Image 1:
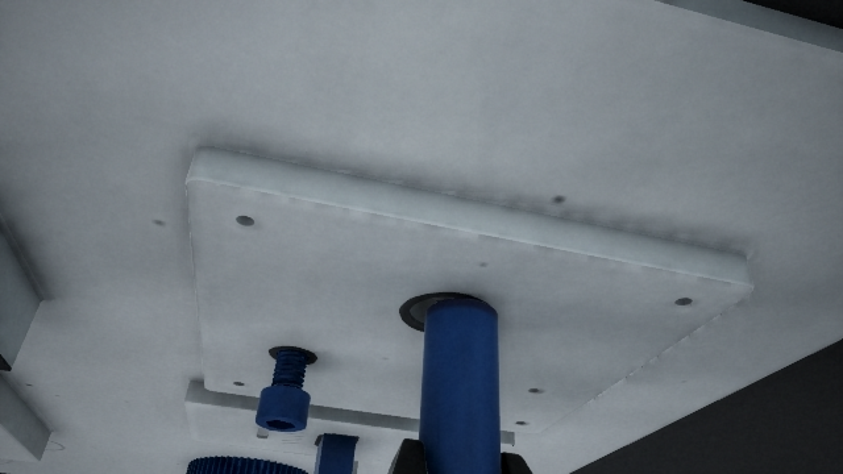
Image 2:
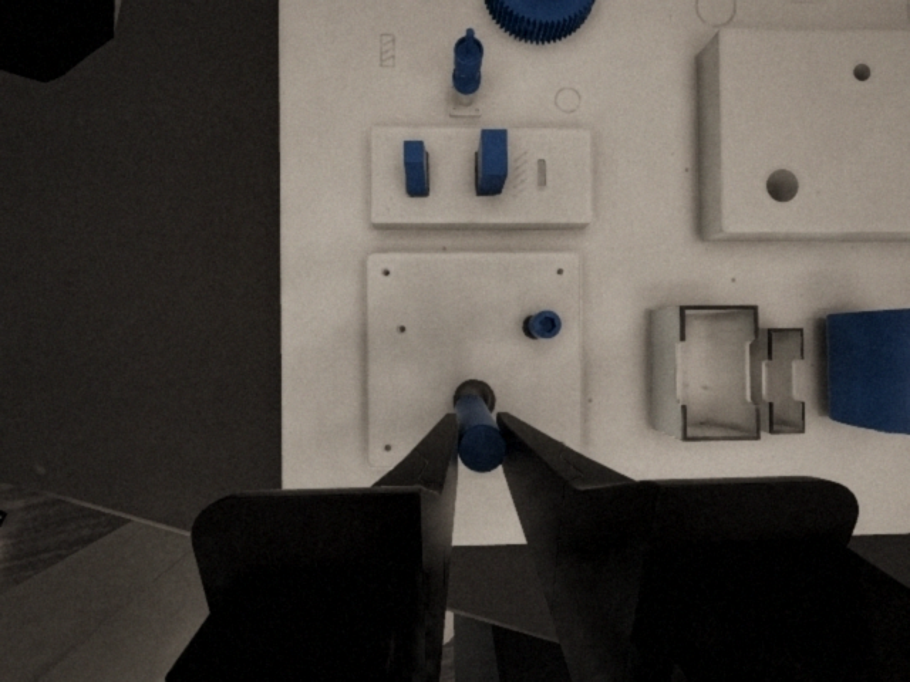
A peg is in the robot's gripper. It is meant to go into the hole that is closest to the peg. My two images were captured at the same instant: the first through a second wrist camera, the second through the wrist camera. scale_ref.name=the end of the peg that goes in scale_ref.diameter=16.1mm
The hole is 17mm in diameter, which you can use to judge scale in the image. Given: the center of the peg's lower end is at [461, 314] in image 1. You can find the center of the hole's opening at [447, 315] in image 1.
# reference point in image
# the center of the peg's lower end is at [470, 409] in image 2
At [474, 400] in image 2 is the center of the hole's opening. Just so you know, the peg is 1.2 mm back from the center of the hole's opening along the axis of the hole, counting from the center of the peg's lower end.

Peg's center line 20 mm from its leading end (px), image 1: [459, 402]
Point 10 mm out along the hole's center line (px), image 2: [476, 405]
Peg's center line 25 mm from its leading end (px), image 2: [475, 424]
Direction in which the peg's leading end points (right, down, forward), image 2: [-0.02, 0.00, 1.00]
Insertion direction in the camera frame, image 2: [-0.02, 0.01, 1.00]
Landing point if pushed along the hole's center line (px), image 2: [470, 408]
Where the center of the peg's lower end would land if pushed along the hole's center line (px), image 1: [461, 309]
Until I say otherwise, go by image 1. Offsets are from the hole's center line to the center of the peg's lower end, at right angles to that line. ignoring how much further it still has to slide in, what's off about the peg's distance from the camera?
it's too close
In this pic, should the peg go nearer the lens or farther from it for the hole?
Farther
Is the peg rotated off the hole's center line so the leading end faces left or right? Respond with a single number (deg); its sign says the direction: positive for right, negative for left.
0
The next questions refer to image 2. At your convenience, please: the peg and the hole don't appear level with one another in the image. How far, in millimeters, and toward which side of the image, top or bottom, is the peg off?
Toward the bottom, 4.1 mm
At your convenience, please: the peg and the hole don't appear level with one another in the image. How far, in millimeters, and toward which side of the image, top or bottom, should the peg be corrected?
Toward the top, 4.1 mm
